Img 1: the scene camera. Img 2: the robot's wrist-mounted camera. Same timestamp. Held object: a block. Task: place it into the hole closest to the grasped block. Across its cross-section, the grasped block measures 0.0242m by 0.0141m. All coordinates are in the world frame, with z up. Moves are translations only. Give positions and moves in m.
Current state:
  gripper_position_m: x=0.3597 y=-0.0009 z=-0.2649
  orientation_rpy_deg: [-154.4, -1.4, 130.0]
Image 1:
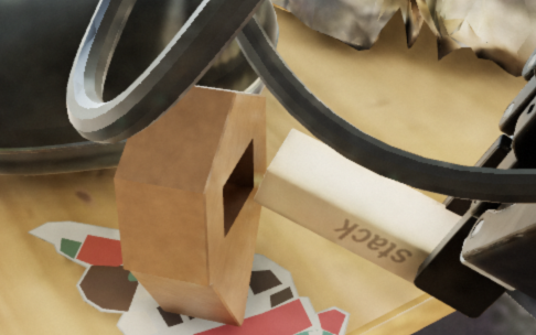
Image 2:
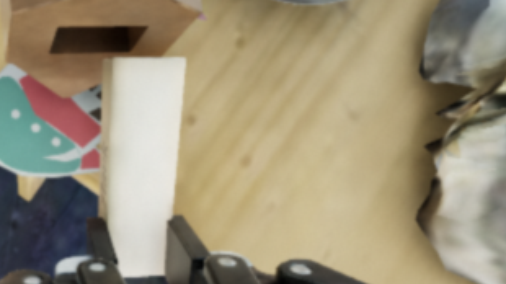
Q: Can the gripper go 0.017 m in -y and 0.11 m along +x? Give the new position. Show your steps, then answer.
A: Now at x=0.3597 y=-0.0009 z=-0.2649
Move by x=0.1100 y=-0.0170 z=0.0000
x: 0.3597 + 0.1100 = 0.4697
y: -0.0009 - 0.0170 = -0.0179
z: -0.2649 + 0.0000 = -0.2649
Final answer: x=0.4697 y=-0.0179 z=-0.2649
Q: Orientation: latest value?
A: [-154.4, -1.4, 130.0]
